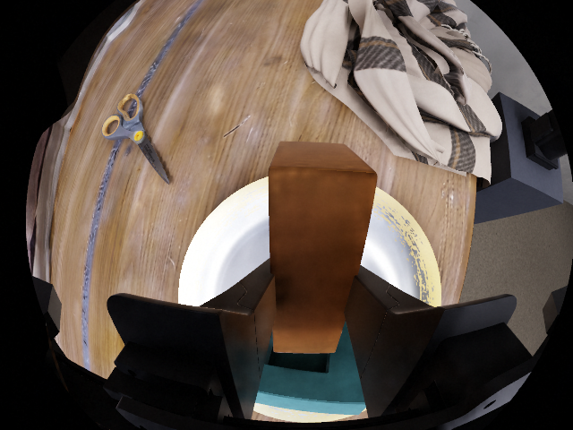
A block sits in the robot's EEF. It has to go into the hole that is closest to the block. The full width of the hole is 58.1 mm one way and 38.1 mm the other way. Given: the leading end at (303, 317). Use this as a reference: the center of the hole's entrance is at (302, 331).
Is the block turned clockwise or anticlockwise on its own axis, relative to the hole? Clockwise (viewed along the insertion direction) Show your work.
Across its leading end, its midline runs from (276, 316) to (330, 317)
Matched to the hole, that would run from (277, 313) to (330, 320)
So it's rolled about 8° anticlockwise
Answer: anticlockwise
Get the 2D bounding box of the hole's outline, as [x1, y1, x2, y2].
[263, 296, 333, 373]
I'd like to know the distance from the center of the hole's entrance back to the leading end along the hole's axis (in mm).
12.5
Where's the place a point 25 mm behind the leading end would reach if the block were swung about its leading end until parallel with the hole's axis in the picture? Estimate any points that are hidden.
(306, 289)
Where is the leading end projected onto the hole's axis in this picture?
(303, 319)
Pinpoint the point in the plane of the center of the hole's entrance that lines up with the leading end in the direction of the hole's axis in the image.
(302, 329)
